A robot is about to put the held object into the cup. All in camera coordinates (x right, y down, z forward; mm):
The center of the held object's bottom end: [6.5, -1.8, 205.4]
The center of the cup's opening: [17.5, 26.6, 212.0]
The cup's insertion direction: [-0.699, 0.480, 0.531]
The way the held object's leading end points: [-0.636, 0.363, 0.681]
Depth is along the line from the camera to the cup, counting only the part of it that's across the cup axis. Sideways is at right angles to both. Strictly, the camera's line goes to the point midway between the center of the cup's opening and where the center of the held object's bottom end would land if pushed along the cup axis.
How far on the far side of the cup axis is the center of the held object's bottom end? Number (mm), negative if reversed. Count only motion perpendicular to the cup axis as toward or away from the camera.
-4.6
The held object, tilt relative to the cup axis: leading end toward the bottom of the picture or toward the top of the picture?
Up
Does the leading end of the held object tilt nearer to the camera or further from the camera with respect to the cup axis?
Further
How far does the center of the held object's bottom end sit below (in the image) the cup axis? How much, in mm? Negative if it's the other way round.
-29.3
